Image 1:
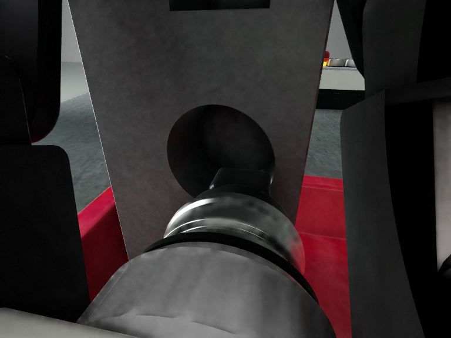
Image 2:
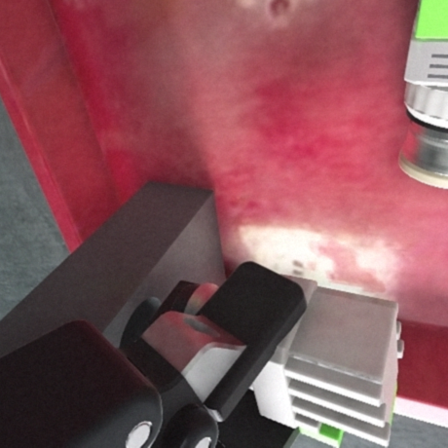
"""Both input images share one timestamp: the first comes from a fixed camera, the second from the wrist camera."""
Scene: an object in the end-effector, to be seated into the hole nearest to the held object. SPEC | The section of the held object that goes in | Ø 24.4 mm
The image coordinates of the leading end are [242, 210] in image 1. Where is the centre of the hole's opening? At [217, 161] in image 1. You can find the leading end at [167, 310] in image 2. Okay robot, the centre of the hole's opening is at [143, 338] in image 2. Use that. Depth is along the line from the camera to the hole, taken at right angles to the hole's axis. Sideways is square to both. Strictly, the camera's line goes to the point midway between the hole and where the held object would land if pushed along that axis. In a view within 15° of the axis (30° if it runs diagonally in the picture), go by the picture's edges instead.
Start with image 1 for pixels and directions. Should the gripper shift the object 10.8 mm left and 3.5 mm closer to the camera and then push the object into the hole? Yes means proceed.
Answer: No. Tilt the object's tail end 4.2° left and 5.8° farther from the camera, pivoting on its leading end. Then make that move, and slide it straight in.

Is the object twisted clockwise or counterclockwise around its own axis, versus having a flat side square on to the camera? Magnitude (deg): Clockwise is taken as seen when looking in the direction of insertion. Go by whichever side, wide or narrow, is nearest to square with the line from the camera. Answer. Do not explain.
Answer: counterclockwise, 8.1°
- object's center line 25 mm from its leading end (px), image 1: [219, 308]
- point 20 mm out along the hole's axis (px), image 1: [181, 207]
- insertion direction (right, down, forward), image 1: [0.29, -0.43, 0.85]
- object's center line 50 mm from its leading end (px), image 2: [309, 352]
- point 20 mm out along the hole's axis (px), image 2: [193, 356]
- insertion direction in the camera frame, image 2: [-0.89, -0.11, 0.45]
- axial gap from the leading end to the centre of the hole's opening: 7.3 mm
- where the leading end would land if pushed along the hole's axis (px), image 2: [150, 305]
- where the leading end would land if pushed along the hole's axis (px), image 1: [248, 193]

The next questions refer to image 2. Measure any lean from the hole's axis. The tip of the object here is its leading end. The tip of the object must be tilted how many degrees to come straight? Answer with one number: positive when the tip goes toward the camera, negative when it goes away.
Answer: +7.2°

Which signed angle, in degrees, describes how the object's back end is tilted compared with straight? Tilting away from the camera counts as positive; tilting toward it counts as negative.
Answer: -7.2°
